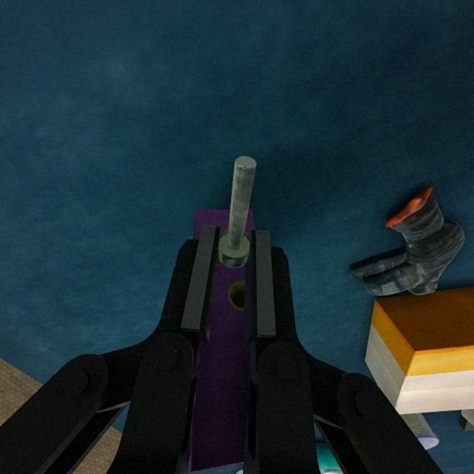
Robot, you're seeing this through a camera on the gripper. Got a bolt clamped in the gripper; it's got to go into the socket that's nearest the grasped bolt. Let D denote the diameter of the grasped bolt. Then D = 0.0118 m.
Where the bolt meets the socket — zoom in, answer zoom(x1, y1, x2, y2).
zoom(140, 140, 340, 340)
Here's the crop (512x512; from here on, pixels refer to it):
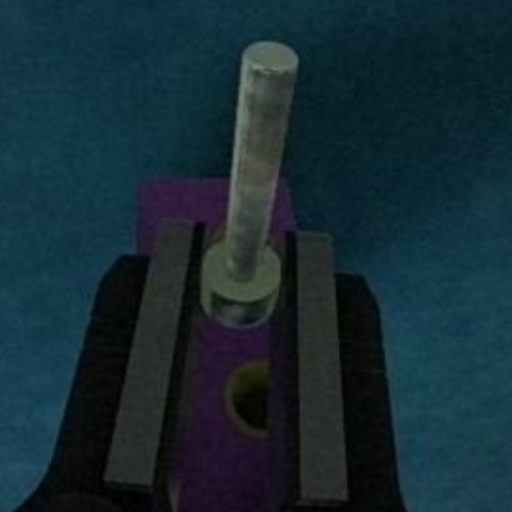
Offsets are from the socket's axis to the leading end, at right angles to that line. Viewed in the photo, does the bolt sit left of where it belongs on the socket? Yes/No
Yes
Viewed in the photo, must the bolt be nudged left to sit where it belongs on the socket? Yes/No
No
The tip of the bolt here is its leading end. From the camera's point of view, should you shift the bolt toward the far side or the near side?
The far side
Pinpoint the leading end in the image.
[238, 297]
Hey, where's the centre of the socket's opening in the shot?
[266, 396]
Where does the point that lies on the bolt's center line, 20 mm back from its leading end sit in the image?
[250, 208]
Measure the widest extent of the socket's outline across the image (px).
69
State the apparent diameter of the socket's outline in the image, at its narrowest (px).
63
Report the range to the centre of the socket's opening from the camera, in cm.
12.0 cm
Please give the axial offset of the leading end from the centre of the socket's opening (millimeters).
37.1
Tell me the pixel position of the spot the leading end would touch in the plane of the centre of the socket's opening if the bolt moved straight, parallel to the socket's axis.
[223, 398]
